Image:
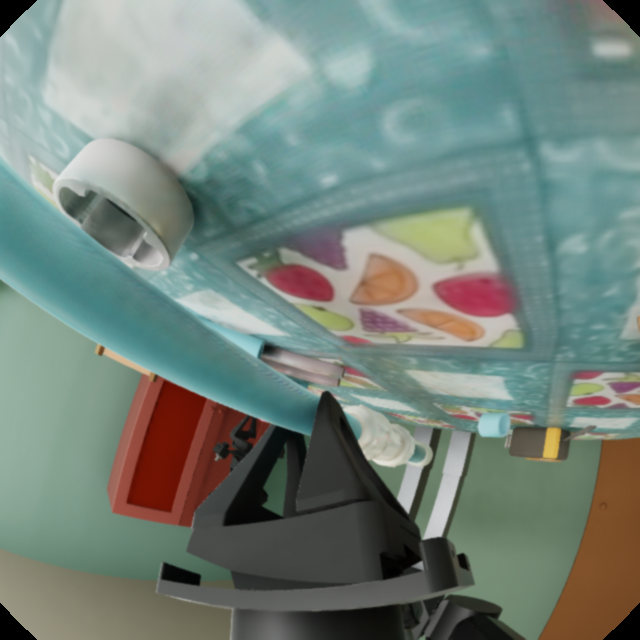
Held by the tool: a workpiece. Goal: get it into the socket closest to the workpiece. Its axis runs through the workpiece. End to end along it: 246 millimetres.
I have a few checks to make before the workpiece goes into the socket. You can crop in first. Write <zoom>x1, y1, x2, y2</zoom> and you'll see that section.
<zoom>240, 360, 410, 530</zoom>
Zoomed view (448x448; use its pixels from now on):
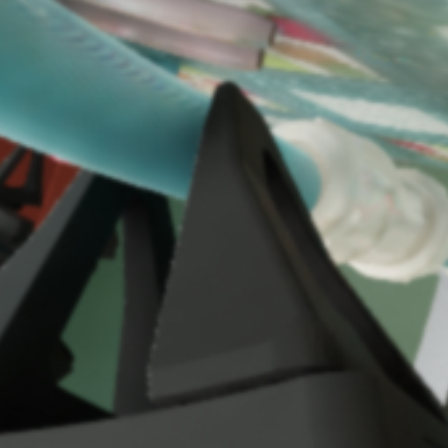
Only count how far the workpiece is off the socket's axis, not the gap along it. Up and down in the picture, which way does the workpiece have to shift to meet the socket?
Up
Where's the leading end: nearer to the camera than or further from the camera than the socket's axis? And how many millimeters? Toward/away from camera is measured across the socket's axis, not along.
4.2 mm nearer
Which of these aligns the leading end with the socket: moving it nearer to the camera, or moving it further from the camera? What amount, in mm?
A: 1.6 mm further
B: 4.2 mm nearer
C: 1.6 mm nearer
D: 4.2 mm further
D
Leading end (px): [283, 186]
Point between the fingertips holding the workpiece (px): [186, 123]
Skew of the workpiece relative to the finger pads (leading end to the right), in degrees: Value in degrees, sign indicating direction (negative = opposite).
+0.1
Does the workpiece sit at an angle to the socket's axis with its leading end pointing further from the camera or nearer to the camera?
Further
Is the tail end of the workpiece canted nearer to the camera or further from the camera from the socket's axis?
Nearer
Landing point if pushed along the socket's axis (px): [298, 193]
